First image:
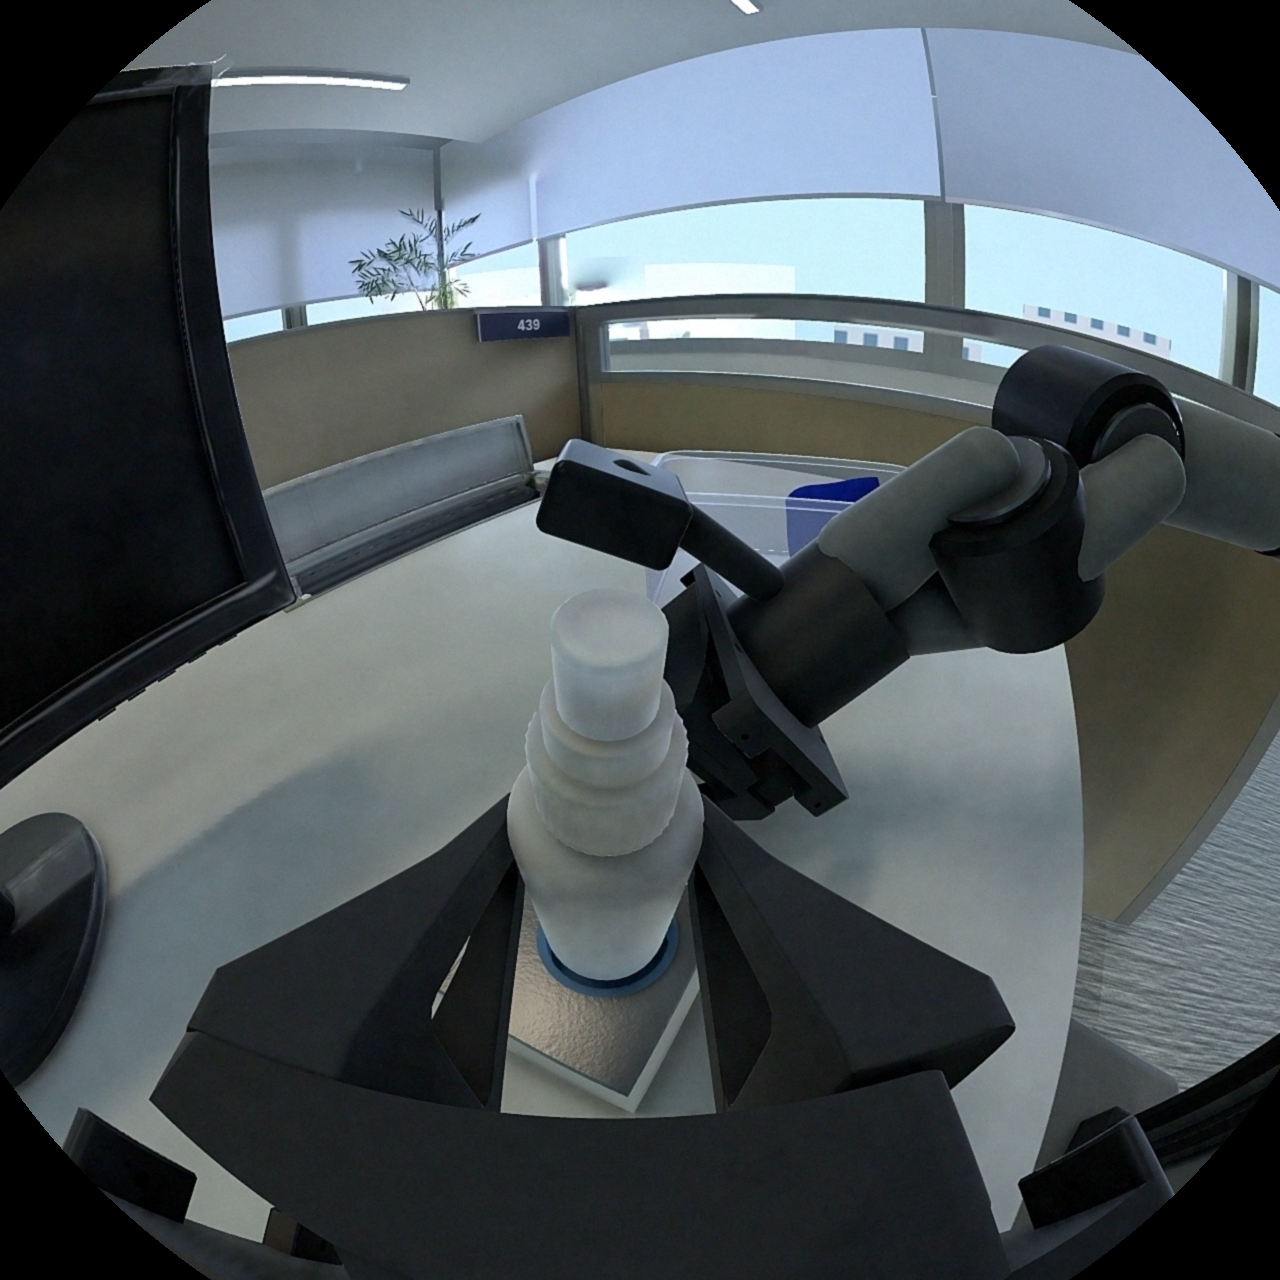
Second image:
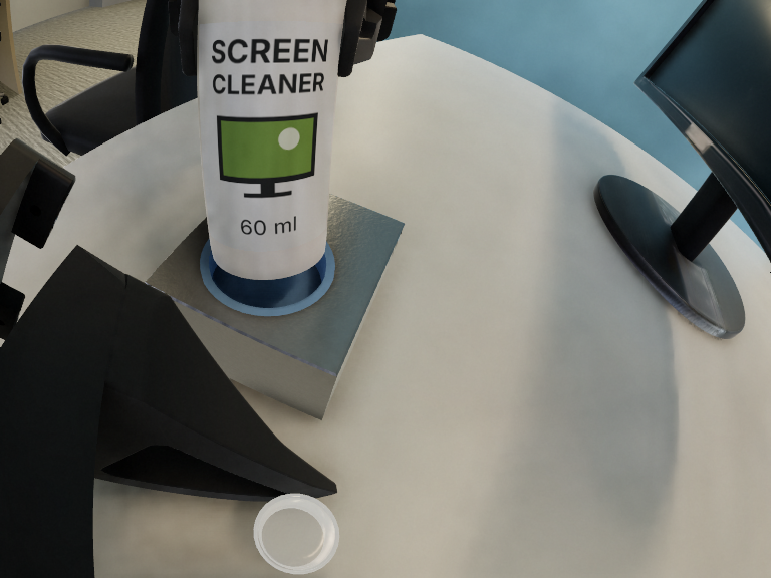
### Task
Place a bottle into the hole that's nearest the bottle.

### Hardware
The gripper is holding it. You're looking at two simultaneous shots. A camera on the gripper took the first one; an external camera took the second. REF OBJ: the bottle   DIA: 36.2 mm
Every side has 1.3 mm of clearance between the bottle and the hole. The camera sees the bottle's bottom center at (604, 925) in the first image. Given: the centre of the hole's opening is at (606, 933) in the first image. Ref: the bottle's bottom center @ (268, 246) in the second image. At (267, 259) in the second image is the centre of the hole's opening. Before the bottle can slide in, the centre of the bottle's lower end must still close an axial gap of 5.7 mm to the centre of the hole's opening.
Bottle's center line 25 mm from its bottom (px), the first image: (604, 900)
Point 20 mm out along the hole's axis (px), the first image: (600, 902)
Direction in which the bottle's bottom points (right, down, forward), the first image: [-0.06, 0.72, 0.69]
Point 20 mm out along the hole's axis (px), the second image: (270, 211)
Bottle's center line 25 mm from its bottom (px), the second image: (266, 171)
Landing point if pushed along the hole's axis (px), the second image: (268, 259)
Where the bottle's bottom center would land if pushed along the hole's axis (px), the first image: (606, 933)
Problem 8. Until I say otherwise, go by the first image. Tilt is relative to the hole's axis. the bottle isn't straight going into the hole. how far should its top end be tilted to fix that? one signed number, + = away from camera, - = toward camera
+14°
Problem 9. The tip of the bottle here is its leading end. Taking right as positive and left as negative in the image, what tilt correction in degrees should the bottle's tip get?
3°
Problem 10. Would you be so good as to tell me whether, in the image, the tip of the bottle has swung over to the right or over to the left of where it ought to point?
It has swung 3° over to the left.
